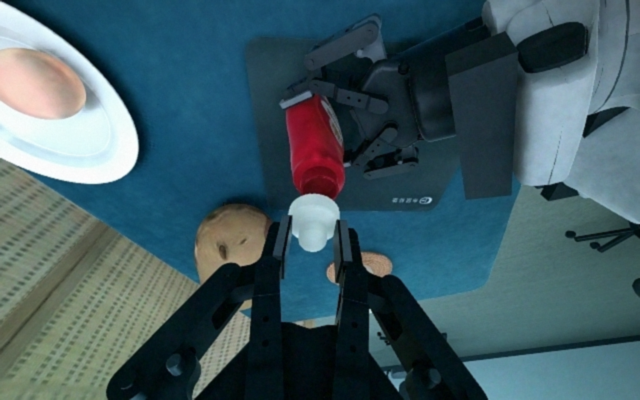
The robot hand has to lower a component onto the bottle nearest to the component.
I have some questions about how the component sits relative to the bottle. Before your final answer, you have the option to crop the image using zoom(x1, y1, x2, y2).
zoom(270, 150, 390, 270)
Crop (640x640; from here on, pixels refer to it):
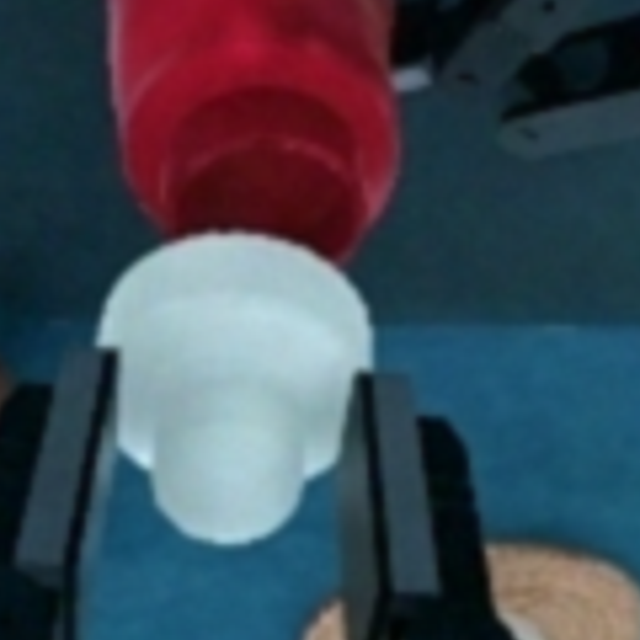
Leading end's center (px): (236, 338)
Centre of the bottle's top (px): (265, 219)
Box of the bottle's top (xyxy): [161, 135, 369, 294]
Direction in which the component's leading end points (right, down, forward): [0.02, -0.63, 0.78]
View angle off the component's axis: 42.2°
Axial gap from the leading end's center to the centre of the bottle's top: 11.8 mm
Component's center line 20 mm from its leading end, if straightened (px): (239, 447)
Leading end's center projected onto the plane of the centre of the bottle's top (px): (234, 282)
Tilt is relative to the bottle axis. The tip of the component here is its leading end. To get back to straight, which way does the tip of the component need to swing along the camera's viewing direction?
Toward the camera
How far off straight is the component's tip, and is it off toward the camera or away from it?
4.1°, away from the camera
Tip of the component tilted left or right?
Right
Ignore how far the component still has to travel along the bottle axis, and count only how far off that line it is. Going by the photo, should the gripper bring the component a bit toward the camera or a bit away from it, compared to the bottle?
A bit toward the camera, 12.2 mm.
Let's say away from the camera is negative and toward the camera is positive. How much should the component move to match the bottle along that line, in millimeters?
+12.2 mm
